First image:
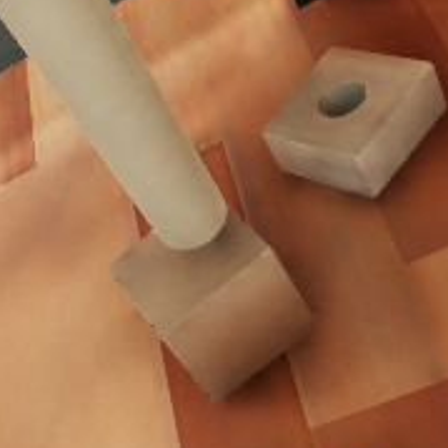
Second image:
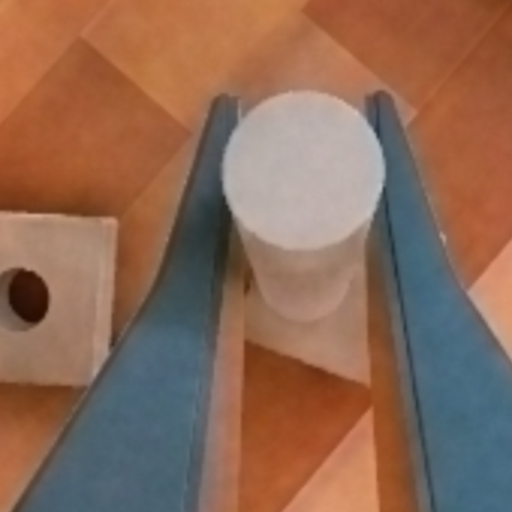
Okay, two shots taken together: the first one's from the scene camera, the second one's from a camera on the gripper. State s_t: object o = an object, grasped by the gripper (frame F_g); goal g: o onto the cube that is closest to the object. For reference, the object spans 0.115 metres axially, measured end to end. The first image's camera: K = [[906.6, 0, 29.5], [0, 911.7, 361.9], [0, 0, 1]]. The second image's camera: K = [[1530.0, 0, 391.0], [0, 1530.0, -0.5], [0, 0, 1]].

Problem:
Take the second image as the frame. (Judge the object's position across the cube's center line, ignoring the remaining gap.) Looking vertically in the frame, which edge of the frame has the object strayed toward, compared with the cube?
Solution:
The top edge
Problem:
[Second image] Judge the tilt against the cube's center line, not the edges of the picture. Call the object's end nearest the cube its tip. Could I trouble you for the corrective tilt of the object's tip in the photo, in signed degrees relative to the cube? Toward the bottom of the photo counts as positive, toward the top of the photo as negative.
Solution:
-9°
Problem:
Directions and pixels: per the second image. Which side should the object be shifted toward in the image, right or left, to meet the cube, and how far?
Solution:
Right, 5.4 mm
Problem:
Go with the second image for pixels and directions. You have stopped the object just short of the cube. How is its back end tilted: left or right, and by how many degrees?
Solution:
Right, 3°
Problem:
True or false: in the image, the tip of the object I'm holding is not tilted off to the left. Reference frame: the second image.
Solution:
False
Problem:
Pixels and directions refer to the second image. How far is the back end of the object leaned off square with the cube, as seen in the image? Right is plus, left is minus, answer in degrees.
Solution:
3°
